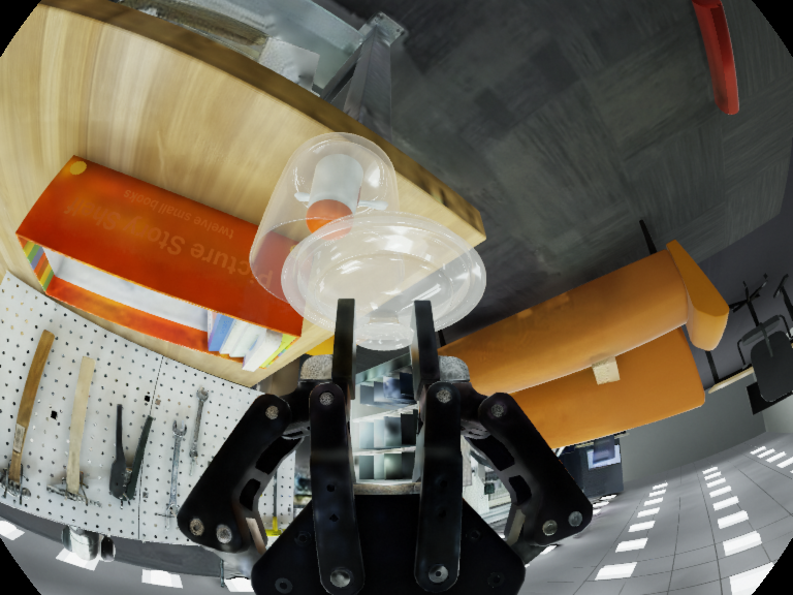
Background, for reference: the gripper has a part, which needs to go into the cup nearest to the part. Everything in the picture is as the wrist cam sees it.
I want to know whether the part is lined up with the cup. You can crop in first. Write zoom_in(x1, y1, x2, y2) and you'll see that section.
zoom_in(180, 0, 660, 480)
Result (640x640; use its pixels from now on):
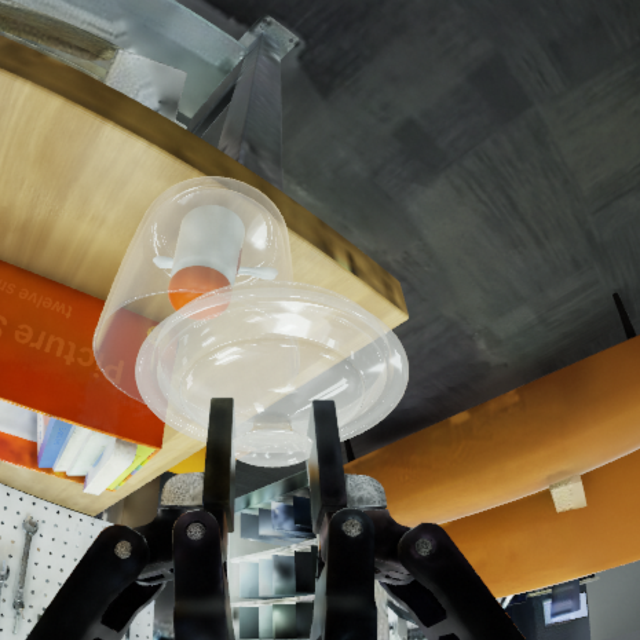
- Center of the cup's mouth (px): (194, 365)
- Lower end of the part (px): (272, 367)
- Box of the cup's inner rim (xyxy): [96, 292, 295, 415]
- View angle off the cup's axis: 55°
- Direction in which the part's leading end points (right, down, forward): [-0.02, -0.84, 0.55]
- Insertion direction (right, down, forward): [-0.02, -0.85, 0.53]
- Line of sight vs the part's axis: 53°

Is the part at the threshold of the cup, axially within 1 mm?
No
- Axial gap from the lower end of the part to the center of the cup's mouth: 16.8 mm
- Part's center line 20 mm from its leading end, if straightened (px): (272, 416)
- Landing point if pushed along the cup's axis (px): (272, 331)

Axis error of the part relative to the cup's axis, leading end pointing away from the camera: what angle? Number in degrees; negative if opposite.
1

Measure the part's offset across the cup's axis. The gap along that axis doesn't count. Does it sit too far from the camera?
No.
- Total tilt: 1°
